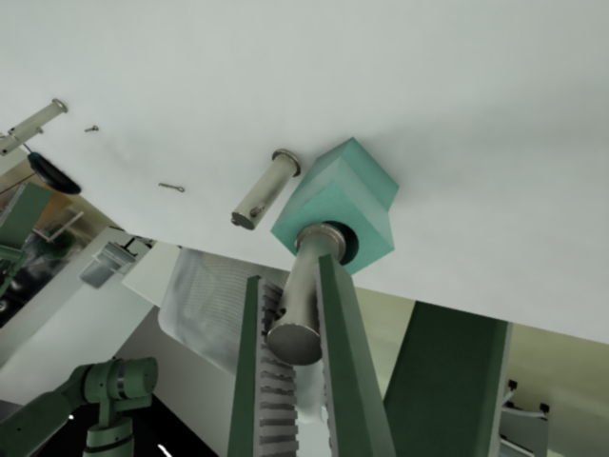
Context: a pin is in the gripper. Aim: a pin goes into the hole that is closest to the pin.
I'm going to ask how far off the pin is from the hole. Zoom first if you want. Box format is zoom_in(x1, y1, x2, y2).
zoom_in(220, 160, 450, 390)
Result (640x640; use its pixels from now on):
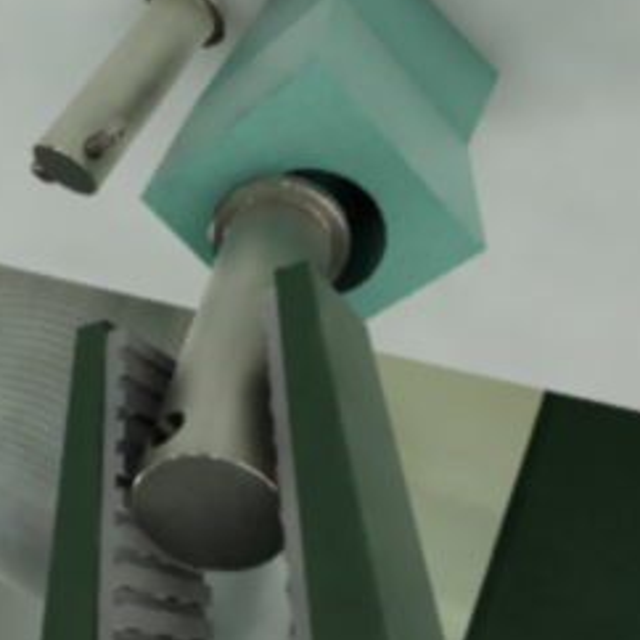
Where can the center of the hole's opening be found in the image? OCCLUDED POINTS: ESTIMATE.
(310, 235)
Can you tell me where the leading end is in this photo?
(280, 234)
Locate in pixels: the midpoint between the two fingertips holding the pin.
(226, 351)
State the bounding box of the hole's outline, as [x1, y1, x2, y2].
[237, 169, 386, 297]
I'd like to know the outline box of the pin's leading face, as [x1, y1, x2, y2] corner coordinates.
[212, 172, 349, 291]
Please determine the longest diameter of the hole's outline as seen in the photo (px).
150
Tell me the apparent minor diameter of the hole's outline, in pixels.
127
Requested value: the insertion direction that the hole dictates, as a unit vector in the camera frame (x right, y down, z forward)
[0.17, -0.46, 0.87]
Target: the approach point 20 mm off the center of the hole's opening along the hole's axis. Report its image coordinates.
(300, 297)
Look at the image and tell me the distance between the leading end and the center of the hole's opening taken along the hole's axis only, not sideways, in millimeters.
2
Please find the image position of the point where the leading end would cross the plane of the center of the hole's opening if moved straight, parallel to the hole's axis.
(281, 229)
